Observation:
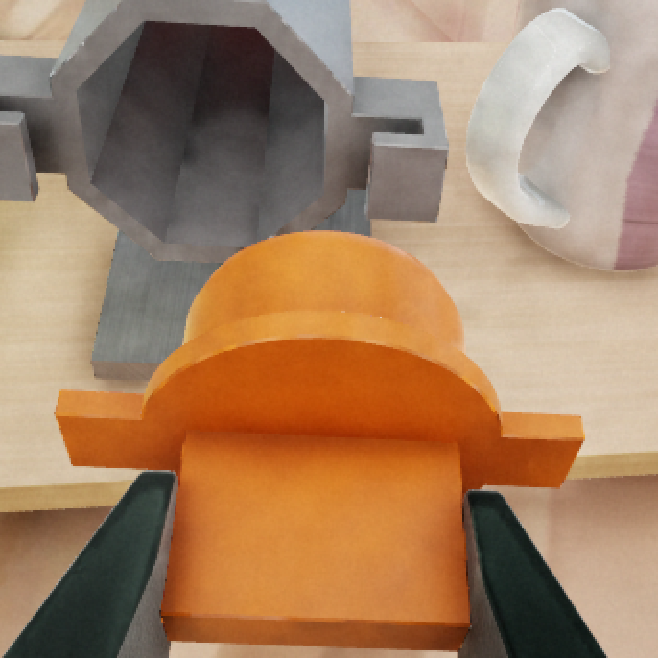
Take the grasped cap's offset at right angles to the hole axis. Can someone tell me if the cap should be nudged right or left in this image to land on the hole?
It should be nudged left.

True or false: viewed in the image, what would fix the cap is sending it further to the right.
False

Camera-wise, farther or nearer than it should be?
Farther

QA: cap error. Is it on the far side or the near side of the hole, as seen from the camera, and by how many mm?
Far side, 3.3 mm

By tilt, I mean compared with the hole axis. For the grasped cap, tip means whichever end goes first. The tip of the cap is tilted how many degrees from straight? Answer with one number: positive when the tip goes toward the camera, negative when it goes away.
+9°

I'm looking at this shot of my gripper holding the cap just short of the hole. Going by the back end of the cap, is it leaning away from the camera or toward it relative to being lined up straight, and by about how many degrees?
Away from the camera, 9°
